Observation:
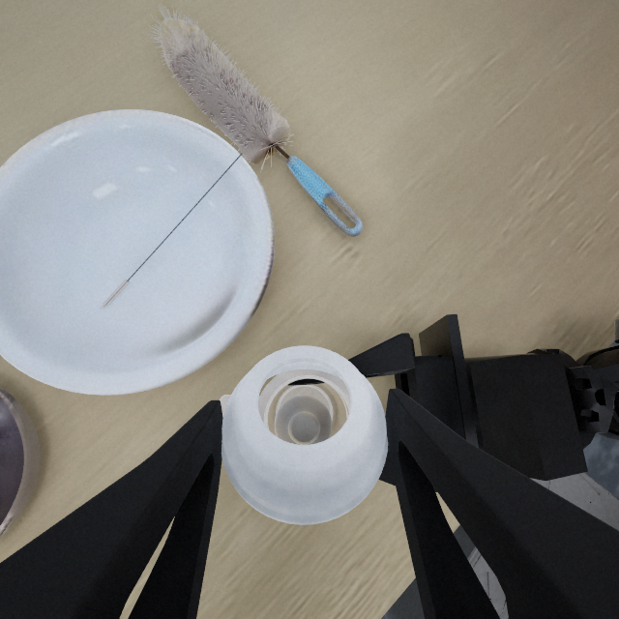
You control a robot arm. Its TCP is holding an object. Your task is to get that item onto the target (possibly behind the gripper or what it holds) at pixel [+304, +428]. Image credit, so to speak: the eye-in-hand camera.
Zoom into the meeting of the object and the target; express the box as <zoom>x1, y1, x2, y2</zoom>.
<zoom>180, 320, 420, 560</zoom>
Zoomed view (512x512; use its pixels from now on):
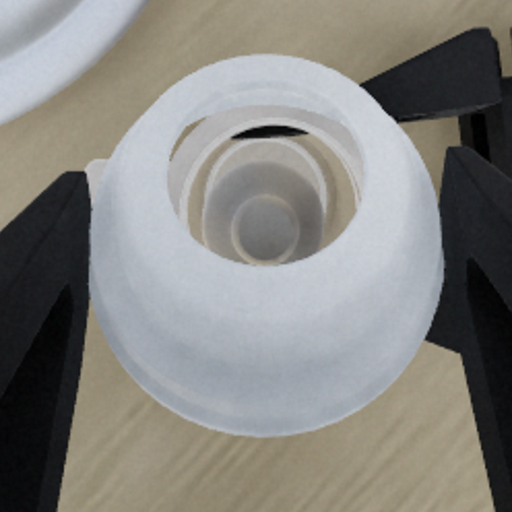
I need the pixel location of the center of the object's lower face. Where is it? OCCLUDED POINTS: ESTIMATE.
(265, 239)
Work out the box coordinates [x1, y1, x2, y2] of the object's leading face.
[90, 91, 439, 438]
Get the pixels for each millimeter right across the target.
5.7
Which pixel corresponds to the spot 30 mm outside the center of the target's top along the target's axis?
(270, 250)
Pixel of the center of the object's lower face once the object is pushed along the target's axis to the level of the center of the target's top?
(263, 228)
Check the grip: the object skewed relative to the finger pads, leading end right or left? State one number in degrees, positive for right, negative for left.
-0.1
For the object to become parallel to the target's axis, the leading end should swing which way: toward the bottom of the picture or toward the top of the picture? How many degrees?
up, 26.9°
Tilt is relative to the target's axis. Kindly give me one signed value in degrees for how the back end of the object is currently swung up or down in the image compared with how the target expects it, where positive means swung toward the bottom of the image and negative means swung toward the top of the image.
-26.9°
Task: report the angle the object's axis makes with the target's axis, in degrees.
26.9°
